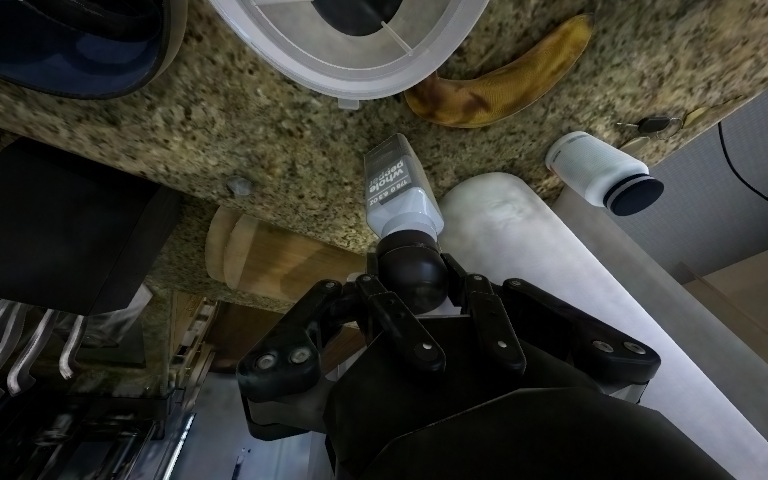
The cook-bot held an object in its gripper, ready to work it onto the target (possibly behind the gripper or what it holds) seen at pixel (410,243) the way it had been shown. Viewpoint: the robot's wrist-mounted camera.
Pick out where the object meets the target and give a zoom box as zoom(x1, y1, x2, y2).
zoom(320, 170, 460, 310)
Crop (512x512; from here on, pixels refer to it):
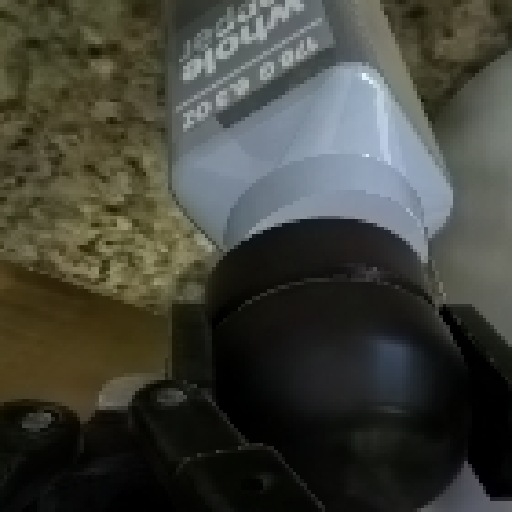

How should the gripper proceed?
Tilt the object's tail end 2 deg toward the viewer, pivoting on its leading end. Shift the object 4.7 mm to the right and 3.2 mm toward the viewer. Then guide it straight on.

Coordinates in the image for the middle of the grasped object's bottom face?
(313, 296)

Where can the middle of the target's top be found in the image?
(331, 268)

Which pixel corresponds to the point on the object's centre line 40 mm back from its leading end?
(341, 467)

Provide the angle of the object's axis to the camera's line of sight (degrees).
51 deg

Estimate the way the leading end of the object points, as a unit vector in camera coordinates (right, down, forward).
[-0.06, -0.73, 0.68]

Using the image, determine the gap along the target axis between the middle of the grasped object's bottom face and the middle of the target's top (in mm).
3.6 mm

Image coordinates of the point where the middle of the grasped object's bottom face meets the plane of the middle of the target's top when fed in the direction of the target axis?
(311, 283)

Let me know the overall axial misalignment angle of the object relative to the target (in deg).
3 deg
